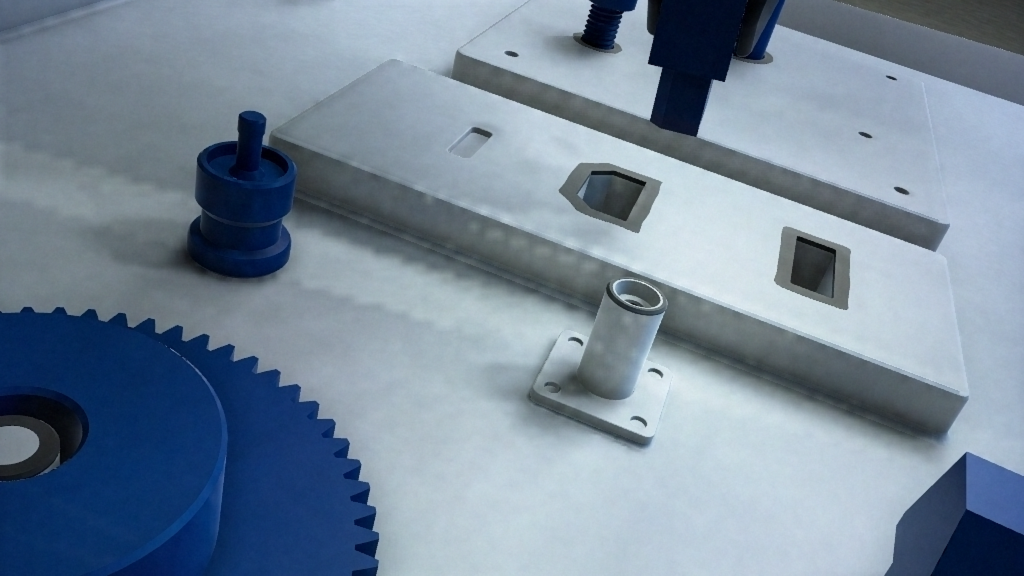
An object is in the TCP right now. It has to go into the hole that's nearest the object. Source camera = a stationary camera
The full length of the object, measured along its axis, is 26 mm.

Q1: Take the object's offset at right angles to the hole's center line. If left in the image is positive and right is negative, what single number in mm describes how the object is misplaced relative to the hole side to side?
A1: -6.5 mm
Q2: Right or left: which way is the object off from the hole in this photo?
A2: It's off to the right.
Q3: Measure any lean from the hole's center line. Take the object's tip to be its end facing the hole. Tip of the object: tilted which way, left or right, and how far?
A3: 5.2° to the right
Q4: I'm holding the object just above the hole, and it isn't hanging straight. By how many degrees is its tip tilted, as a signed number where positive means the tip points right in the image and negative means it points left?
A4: 5.2°
